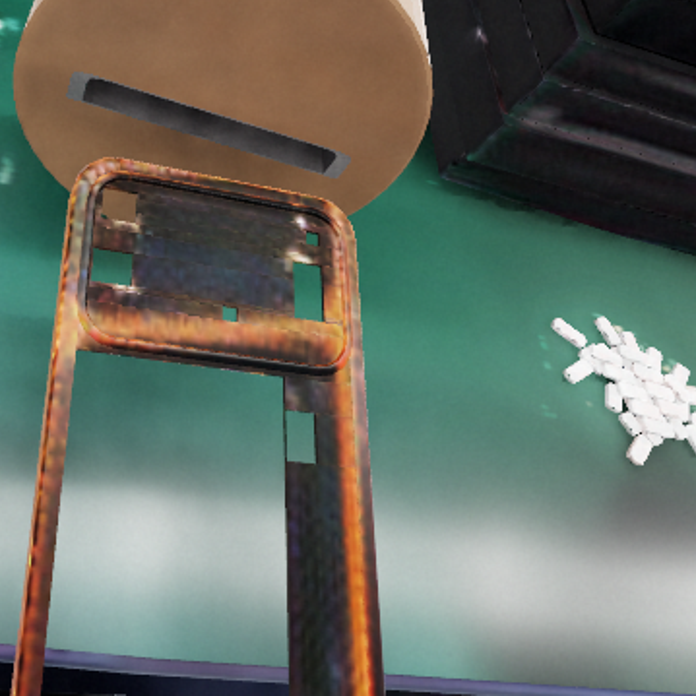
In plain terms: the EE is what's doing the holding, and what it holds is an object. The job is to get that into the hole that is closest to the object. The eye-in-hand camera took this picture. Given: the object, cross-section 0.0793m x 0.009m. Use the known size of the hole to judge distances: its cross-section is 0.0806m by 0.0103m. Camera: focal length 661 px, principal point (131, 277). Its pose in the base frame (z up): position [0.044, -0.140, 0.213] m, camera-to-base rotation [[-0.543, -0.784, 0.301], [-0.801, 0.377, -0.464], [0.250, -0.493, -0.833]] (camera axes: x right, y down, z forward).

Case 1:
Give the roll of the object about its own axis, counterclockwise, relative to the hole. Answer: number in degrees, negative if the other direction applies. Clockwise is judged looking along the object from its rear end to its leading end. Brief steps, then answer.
Across its leading end, its midline runs from (98, 160) to (328, 205)
Matched to the hole, that would run from (97, 160) to (328, 204)
So it's rolled about 1° clockwise
Answer: -1
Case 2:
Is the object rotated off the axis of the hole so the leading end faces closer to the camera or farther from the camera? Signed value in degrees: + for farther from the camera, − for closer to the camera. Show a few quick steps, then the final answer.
If it were straight, the object would be seen about 49° from end-on
It's seen about 60° from end-on
Its rear end leans 60 - 49 = 11° farther from the camera, so its leading end points closer to the camera
Answer: -11
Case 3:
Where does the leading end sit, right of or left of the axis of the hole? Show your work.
Leading end at (217, 183), hole at (211, 126)
Gap along the axis ≈ 28.9 mm
Pushed straight in, it lands at (224, 109)
Its miss has a component of 11.3 px right
Scale that way ≈ 3.32 px/mm
Offset = 11.3 / 3.32 = 3.4 mm
Answer: right
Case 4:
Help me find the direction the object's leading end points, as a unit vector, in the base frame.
[0.80, -0.58, 0.16]
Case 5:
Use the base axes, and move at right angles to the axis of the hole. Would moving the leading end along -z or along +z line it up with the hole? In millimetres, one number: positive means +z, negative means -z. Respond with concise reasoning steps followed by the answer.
Move right ≈ -3.4 mm, along [-0.65, -0.70, 0.28]
Move farther from the camera ≈ 7.3 mm, along [-0.19, -0.21, -0.96]
z: -3.4 × 0.28 + 7.3 × -0.96 = -8.0 mm
Answer: -8.0
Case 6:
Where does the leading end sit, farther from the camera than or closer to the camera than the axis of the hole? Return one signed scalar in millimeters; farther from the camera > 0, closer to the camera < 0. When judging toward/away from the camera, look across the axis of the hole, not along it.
-7.3
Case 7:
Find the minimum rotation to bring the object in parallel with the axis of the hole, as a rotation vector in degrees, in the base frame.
[6, 7, -7]
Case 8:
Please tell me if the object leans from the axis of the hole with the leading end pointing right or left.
left
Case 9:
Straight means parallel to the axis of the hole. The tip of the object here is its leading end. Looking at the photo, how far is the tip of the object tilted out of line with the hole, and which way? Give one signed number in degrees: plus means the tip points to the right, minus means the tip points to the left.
-4°
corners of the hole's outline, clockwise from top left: (88, 75), (340, 153), (323, 173), (81, 100)
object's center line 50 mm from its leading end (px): (213, 360)
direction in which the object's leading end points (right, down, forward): [0.07, -0.92, 0.37]
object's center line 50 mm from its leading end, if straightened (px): (201, 345)
